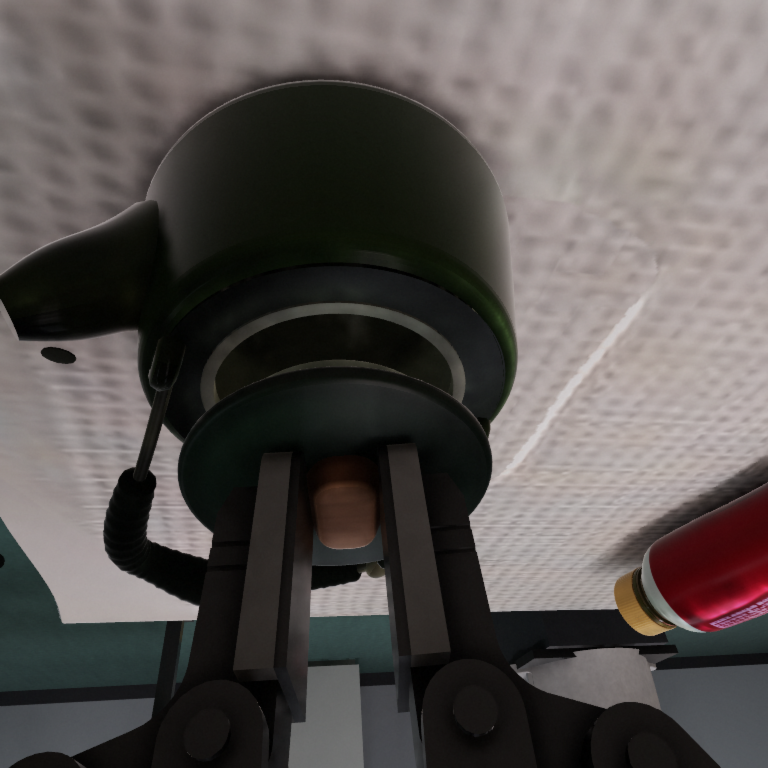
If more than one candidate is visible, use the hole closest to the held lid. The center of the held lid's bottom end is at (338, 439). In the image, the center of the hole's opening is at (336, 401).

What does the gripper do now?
Swing the held lid's rear end 7 degrees farther from the camera, pivoting on its leading end. Then push it straight in.
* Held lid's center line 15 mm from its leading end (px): (339, 497)
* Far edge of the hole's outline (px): (338, 463)
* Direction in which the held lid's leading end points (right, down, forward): [-0.08, -0.69, 0.72]
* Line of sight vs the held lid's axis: 49 degrees
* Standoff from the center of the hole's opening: 11 mm
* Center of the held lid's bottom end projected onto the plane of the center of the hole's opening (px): (336, 400)
